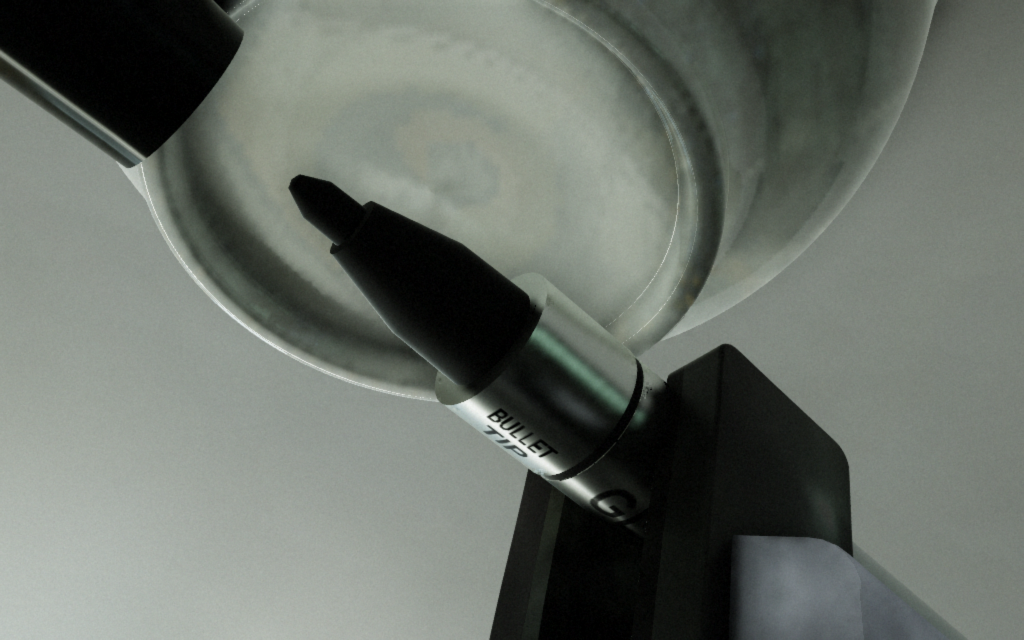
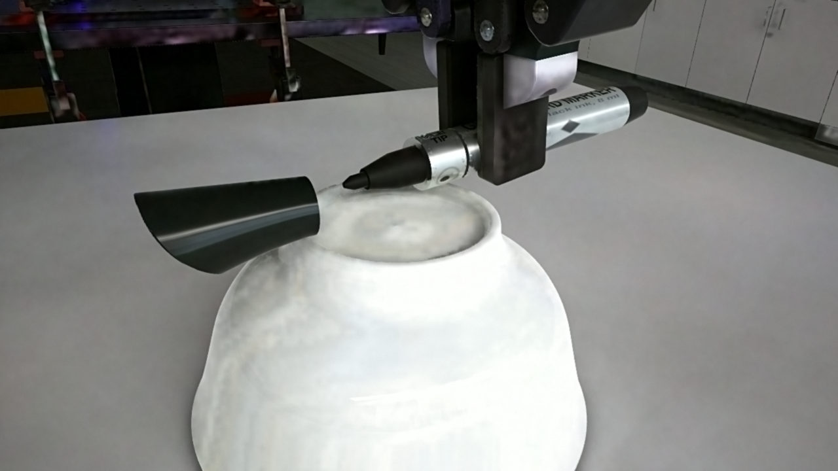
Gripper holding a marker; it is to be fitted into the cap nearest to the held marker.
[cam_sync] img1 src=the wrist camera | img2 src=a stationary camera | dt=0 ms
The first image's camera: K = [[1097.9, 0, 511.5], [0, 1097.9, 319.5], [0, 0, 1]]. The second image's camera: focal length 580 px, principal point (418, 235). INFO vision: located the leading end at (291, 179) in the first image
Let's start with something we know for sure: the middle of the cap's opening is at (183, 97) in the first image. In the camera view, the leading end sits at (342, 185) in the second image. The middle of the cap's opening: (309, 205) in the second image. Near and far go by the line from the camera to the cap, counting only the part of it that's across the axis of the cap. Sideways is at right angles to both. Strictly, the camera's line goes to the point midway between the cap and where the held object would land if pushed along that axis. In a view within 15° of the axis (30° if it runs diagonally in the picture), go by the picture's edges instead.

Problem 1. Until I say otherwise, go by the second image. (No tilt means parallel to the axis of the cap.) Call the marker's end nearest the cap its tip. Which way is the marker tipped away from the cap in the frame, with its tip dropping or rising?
dropping
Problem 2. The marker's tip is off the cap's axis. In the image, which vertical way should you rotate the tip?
Up
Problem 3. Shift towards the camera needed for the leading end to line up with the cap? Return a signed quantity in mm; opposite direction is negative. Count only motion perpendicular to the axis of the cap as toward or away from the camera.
+1.6
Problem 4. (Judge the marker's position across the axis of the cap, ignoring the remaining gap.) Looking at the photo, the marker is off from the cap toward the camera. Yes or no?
No
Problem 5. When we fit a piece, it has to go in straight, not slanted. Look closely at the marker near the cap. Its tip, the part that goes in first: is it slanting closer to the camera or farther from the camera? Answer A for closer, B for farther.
A
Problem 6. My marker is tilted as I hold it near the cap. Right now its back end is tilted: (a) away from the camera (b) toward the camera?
a
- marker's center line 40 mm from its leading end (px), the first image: (605, 430)
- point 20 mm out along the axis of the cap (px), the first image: (354, 238)
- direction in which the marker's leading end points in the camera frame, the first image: [-0.71, -0.58, -0.39]
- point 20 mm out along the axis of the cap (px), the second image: (379, 193)
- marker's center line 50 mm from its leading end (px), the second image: (486, 144)
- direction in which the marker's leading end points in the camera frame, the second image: [-0.83, 0.30, -0.48]
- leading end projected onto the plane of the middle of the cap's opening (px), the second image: (304, 191)
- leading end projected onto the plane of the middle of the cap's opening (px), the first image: (193, 98)
